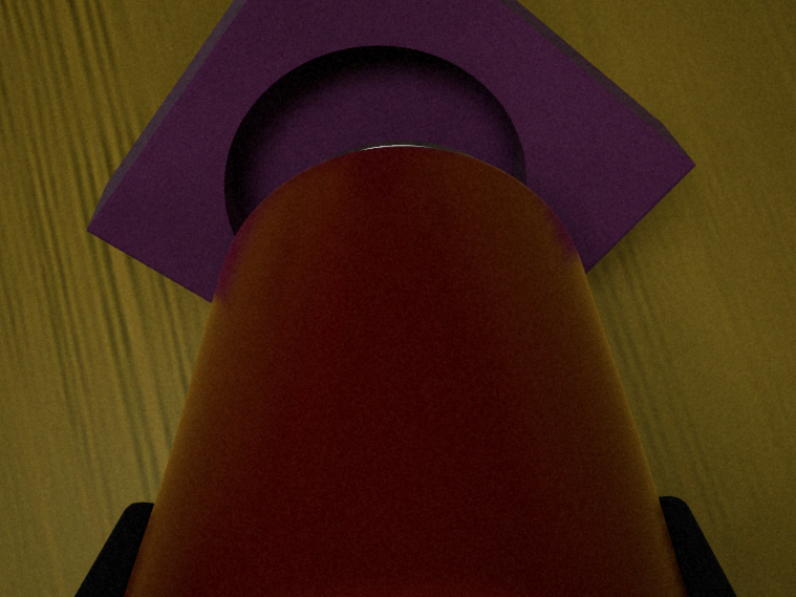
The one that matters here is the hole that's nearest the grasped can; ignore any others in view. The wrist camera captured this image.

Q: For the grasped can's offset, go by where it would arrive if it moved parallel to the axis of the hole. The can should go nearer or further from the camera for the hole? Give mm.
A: Nearer, 1 mm.
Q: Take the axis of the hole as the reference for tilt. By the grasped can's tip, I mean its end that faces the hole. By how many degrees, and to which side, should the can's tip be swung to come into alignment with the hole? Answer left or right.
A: 4 degrees, left
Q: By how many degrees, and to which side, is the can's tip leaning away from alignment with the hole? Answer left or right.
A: 4 degrees, right
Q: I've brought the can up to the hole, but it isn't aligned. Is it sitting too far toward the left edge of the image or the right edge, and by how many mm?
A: The right edge, 3 mm
